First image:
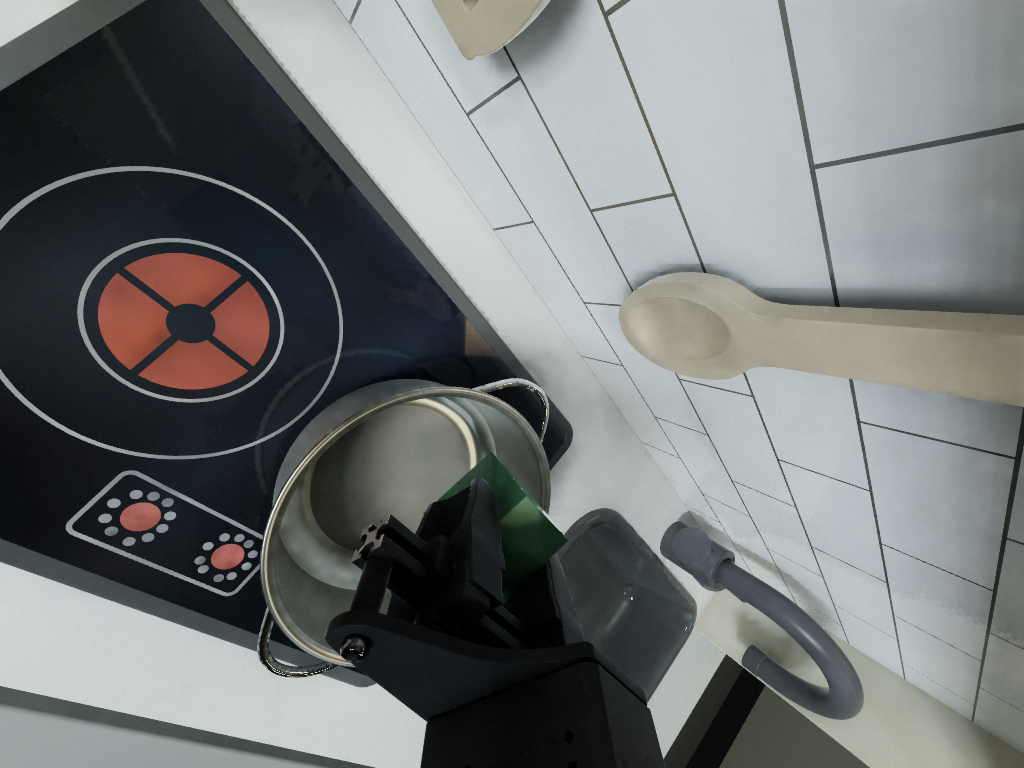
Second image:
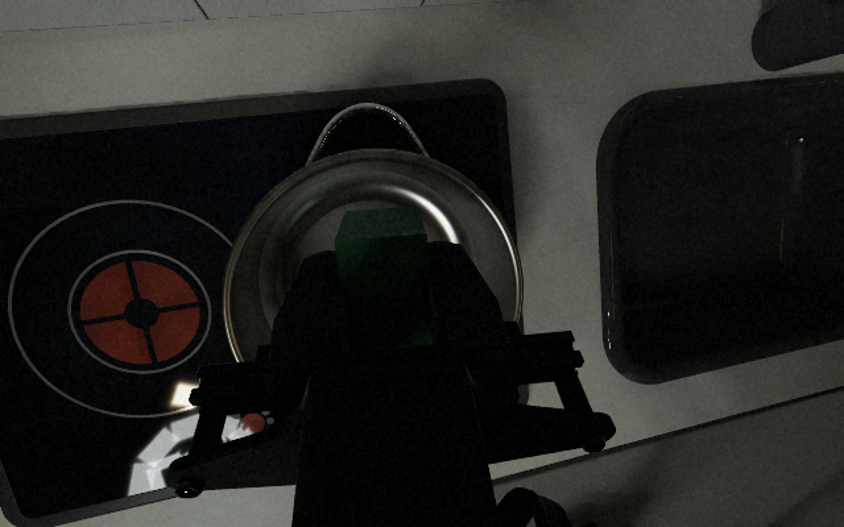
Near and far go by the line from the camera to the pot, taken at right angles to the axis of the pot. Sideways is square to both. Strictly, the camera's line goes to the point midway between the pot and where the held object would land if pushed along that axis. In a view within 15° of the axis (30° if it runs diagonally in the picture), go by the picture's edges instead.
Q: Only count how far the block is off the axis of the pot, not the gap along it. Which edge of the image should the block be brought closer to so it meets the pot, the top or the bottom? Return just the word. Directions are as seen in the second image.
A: bottom
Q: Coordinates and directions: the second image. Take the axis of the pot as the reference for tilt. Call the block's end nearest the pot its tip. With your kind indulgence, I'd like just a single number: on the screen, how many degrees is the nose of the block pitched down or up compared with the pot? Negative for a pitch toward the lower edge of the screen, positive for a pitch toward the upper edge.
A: +9°
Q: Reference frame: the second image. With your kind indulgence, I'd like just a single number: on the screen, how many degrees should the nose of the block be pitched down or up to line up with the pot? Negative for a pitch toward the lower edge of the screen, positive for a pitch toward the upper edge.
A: -9°
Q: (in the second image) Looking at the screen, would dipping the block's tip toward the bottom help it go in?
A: Yes
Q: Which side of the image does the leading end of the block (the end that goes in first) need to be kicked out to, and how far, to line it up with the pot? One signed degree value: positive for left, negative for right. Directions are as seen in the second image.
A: 6°
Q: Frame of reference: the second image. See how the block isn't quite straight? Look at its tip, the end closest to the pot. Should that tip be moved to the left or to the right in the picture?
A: Left
